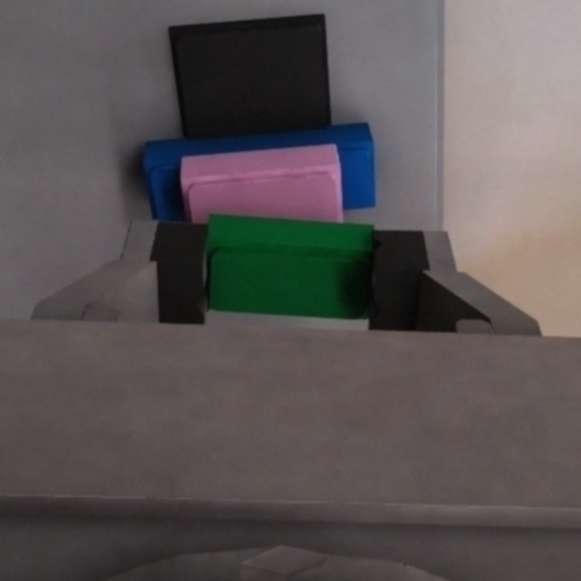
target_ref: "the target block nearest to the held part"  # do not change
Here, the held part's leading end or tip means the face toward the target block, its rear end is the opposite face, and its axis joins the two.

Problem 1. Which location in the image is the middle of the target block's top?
(264, 211)
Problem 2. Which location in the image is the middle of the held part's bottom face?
(289, 253)
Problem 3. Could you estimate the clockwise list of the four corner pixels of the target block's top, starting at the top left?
(186, 186), (336, 173), (339, 234), (194, 247)
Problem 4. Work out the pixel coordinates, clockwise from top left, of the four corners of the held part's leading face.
(209, 213), (375, 224), (366, 292), (207, 281)
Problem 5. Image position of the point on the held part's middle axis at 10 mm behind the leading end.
(288, 282)
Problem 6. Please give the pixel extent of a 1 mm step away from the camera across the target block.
4.4
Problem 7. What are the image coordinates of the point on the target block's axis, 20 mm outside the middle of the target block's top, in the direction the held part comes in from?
(268, 262)
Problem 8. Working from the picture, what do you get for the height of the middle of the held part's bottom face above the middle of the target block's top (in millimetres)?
11
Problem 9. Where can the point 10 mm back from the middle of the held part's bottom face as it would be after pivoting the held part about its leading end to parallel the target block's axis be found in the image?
(292, 280)
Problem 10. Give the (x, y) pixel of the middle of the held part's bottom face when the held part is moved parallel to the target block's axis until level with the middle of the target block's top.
(286, 226)
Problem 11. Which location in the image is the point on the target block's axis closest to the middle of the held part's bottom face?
(266, 237)
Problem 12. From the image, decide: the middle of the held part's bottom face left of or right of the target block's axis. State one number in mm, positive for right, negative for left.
4
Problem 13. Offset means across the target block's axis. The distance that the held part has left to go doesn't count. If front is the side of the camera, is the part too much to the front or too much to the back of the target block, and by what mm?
Too much to the back, 4 mm.
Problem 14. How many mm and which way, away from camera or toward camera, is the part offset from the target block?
4 mm away from the camera.
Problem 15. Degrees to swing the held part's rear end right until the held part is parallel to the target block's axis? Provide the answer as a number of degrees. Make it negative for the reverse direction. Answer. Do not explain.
4.5
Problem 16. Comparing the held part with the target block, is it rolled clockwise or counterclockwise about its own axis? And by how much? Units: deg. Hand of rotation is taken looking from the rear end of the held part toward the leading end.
7.8° clockwise
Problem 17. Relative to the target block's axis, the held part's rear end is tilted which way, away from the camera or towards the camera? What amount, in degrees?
1.7° away
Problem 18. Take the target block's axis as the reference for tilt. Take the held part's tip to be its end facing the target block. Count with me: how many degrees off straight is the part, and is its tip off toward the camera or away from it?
1.7 degrees, toward the camera.
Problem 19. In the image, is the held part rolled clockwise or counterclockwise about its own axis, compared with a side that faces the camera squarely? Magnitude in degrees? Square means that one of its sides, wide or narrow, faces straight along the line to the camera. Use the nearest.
2.4° clockwise
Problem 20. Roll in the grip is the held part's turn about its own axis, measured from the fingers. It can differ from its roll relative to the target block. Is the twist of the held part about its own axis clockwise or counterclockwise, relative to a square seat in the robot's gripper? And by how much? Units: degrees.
2.1° clockwise
